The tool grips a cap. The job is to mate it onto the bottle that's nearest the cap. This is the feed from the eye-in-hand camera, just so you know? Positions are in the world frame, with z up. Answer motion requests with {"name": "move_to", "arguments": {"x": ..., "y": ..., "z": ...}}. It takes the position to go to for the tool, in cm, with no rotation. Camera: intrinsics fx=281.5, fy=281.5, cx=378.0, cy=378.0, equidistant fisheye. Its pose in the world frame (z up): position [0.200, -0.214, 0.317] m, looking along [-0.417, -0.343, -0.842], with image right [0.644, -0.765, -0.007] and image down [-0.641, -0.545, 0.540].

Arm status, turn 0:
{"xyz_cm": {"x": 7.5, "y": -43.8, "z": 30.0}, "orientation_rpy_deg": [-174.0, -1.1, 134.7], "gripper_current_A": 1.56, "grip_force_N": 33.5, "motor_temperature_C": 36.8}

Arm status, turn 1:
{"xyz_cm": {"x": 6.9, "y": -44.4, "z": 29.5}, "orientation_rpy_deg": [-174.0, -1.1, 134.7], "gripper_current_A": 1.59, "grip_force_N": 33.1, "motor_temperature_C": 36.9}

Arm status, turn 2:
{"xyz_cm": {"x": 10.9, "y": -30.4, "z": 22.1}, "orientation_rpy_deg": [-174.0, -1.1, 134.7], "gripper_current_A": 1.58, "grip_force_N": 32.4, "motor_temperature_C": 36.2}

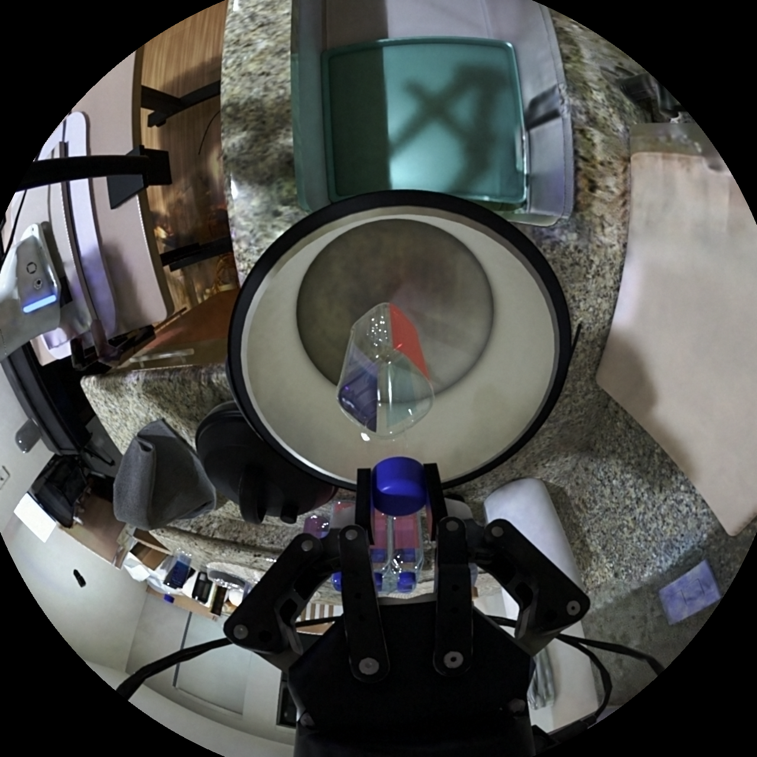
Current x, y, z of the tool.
{"x": 10.9, "y": -30.4, "z": 22.1}
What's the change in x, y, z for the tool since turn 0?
{"x": 3.4, "y": 13.4, "z": -7.9}
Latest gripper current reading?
1.58 A
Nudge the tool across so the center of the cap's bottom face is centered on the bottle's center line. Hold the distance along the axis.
{"name": "move_to", "arguments": {"x": 11.0, "y": -29.4, "z": 22.1}}
